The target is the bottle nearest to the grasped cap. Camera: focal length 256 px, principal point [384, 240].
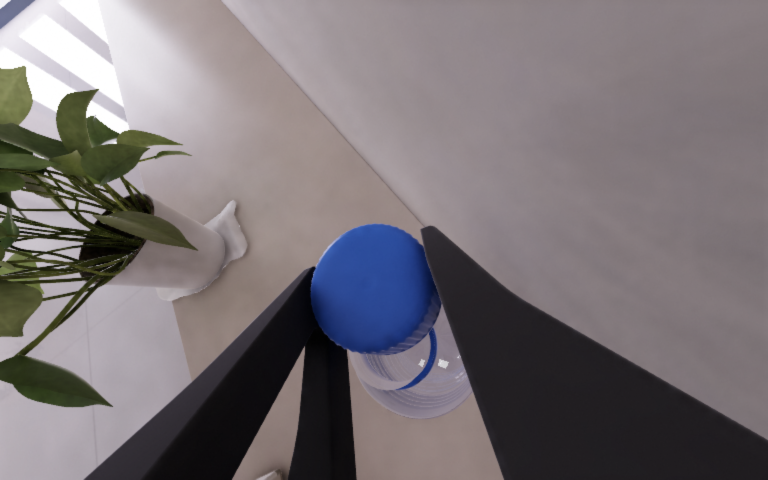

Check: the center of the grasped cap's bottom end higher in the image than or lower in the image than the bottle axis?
higher
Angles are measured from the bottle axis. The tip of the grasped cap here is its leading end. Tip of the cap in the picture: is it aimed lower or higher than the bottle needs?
lower
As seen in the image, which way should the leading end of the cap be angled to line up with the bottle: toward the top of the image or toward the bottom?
top
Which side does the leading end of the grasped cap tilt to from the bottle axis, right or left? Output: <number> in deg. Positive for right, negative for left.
1
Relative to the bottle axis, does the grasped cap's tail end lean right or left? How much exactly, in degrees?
1 degree left
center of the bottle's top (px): [385, 344]
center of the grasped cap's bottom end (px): [384, 292]
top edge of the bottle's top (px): [385, 302]
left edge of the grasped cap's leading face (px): [333, 294]
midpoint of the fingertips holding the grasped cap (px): [375, 263]
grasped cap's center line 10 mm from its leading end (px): [371, 284]
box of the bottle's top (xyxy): [348, 302, 426, 389]
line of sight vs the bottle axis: 16 degrees
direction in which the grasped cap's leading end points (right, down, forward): [0.30, 0.37, 0.88]
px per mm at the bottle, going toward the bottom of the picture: 3.4
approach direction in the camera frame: [0.27, 0.33, 0.90]
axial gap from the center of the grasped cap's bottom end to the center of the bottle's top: 19.7 mm
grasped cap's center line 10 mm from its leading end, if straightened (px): [372, 286]
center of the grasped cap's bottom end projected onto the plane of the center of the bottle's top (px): [400, 300]
